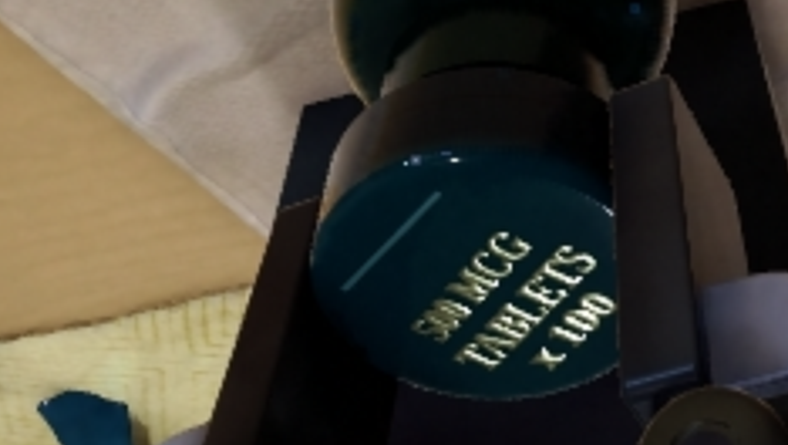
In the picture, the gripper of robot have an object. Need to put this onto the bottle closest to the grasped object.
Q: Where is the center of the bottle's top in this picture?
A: (496, 149)

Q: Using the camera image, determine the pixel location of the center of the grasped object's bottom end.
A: (494, 194)

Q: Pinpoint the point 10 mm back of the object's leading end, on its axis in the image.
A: (490, 261)

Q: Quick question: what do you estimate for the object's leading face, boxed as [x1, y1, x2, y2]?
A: [329, 64, 659, 305]

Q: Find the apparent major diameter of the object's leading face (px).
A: 330 px

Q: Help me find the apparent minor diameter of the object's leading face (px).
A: 240 px

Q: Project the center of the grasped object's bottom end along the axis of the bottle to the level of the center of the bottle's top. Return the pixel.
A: (495, 158)

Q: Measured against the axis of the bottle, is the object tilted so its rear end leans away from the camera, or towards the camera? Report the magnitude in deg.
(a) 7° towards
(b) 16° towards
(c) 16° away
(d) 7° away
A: a

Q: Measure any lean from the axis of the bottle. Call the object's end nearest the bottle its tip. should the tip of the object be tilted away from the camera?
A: no

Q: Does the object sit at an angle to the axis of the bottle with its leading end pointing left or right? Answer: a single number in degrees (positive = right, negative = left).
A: 0

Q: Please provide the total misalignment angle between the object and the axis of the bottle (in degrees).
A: 7°

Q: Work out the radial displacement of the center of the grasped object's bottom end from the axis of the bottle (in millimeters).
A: 1.7 mm
